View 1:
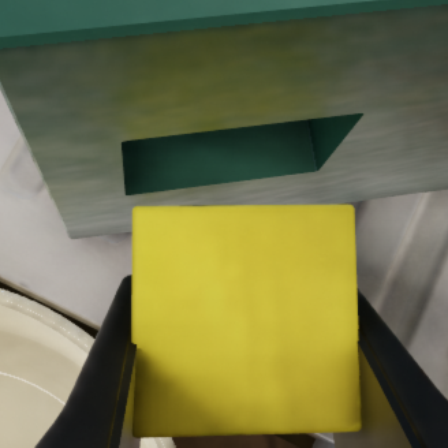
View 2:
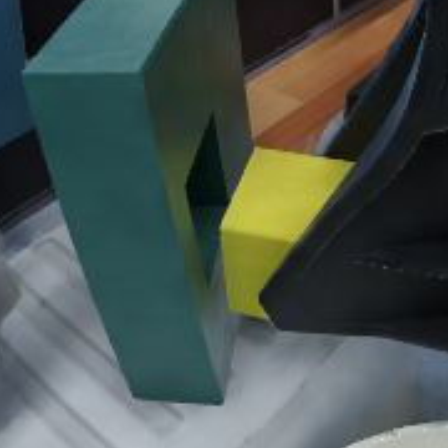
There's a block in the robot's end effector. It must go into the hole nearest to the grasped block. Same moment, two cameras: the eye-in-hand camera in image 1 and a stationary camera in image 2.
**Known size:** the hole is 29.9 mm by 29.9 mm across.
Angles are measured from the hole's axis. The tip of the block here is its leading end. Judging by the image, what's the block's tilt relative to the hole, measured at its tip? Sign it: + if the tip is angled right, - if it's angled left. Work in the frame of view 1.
8°
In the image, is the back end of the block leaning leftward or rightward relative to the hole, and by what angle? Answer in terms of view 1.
Leftward, 8°
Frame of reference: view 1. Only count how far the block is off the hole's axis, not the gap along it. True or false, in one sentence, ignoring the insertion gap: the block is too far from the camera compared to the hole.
True, it is too far from the camera.
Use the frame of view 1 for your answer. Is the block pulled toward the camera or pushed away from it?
pushed
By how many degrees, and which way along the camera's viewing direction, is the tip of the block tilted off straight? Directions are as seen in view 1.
4° toward the camera
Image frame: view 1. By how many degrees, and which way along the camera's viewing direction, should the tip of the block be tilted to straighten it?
4° away from the camera
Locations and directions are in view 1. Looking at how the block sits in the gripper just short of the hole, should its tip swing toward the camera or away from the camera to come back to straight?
Its tip should swing 4° away from the camera.
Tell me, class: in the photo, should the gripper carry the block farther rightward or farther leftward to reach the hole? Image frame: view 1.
It should carry it farther rightward.
